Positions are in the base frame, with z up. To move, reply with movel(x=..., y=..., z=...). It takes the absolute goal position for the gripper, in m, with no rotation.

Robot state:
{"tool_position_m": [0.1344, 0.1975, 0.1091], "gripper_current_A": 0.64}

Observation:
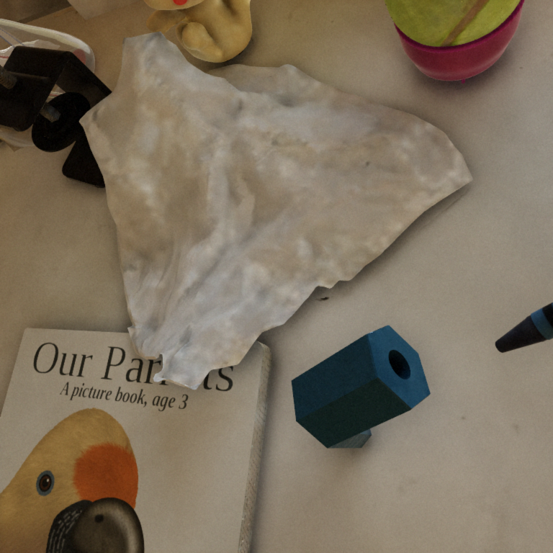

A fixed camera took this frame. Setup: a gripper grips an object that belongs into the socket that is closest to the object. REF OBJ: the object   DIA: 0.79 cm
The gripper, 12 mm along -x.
movel(x=0.1224, y=0.1975, z=0.1091)
